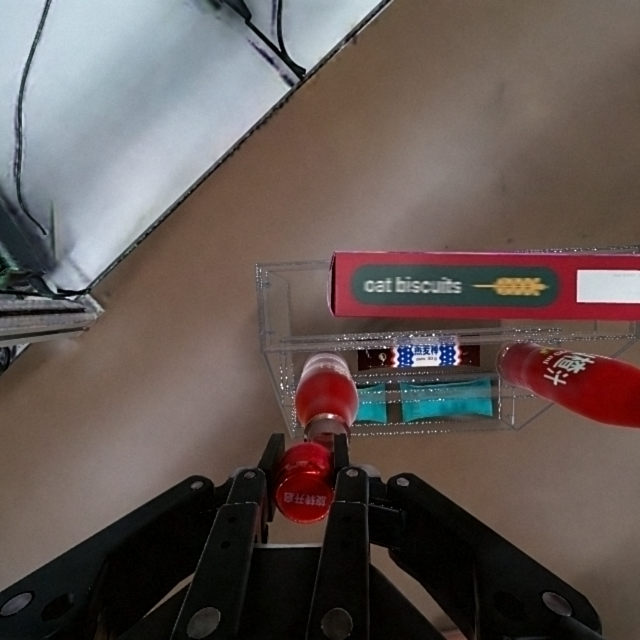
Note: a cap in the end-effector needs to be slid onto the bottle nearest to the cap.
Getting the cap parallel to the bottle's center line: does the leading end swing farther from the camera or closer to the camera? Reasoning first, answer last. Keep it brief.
If it were straight, the cap would be seen about 32° from end-on
It's seen about 38° from end-on
Its tail end leans 38 - 32 = 6° farther from the camera, so its leading end points closer to the camera
=> farther
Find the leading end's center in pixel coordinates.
(307, 467)
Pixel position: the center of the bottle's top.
(327, 452)
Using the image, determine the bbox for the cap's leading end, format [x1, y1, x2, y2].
[279, 441, 336, 492]
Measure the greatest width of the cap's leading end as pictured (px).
57
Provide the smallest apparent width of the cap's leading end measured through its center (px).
51
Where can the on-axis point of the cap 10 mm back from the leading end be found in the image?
(306, 483)
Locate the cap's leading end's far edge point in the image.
(306, 493)
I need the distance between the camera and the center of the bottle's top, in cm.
16.8 cm
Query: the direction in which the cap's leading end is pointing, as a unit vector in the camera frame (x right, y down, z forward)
[0.01, -0.17, 0.99]
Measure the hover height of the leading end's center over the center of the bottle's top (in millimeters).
14.6
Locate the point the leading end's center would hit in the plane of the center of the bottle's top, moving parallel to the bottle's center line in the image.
(309, 451)
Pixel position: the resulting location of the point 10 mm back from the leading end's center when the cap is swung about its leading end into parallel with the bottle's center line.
(306, 480)
